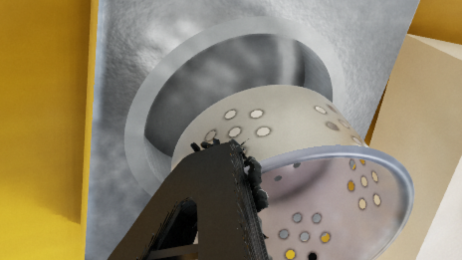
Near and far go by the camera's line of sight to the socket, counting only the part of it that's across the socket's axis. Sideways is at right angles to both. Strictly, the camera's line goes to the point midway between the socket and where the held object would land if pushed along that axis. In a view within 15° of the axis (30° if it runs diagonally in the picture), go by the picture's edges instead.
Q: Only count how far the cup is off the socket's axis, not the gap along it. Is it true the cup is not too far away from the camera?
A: No

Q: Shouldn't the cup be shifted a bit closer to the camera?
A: Yes

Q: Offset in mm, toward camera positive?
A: -8.7 mm

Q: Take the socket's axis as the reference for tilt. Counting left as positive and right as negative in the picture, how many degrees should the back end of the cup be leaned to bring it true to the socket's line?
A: -10°

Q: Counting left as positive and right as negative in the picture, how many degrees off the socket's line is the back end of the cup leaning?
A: 10°

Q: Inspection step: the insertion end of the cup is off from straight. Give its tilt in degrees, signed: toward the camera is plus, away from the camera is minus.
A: 2°

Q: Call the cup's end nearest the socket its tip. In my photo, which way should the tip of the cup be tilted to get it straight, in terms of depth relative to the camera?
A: Away from the camera

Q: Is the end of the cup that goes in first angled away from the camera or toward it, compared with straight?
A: toward
